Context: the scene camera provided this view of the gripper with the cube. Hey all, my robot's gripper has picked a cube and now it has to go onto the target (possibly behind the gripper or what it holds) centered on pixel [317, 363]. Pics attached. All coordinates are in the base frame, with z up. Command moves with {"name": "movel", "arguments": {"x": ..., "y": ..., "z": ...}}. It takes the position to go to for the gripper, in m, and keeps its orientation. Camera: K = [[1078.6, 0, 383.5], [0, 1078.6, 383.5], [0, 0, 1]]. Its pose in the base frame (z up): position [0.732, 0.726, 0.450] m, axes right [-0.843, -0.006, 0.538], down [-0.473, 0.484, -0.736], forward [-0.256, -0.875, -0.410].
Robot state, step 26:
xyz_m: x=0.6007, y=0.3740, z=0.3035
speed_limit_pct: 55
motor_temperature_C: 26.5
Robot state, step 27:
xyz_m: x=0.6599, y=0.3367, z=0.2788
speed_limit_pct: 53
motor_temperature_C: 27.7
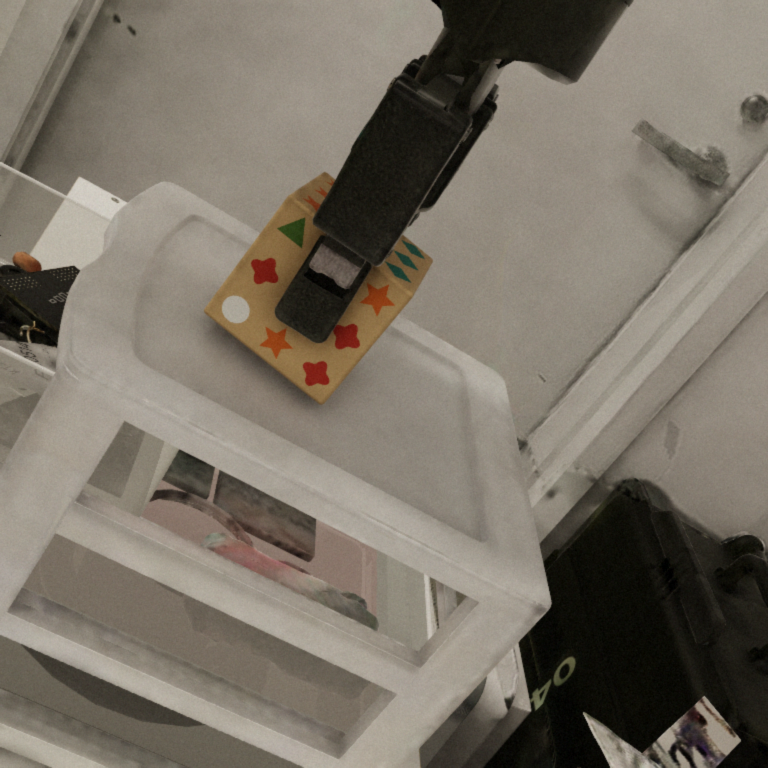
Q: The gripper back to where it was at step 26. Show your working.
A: Now at x=0.6599, y=0.3367, z=0.2788
Move by x=-0.0592, y=0.0373, z=0.0247
x: 0.6599 - 0.0592 = 0.6007
y: 0.3367 + 0.0373 = 0.3740
z: 0.2788 + 0.0247 = 0.3035
Answer: {"name": "movel", "arguments": {"x": 0.6007, "y": 0.3740, "z": 0.3035}}
